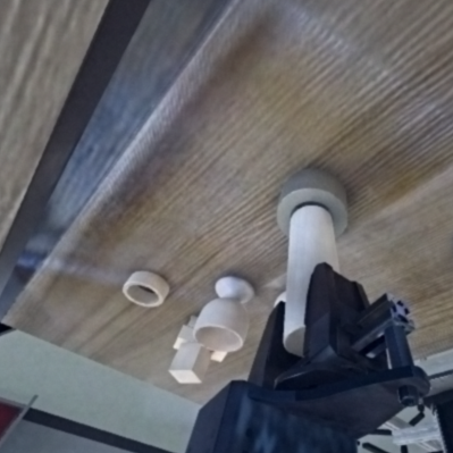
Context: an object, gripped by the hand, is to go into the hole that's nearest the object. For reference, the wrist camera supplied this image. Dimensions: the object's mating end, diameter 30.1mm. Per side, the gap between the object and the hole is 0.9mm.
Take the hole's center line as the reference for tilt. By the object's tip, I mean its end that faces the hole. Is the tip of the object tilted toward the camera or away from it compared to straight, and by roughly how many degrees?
Away from the camera, 3°
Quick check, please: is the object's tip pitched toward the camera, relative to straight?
No
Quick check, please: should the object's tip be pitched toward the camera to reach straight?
Yes
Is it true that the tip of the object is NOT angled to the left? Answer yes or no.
no
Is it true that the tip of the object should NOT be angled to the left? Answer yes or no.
yes
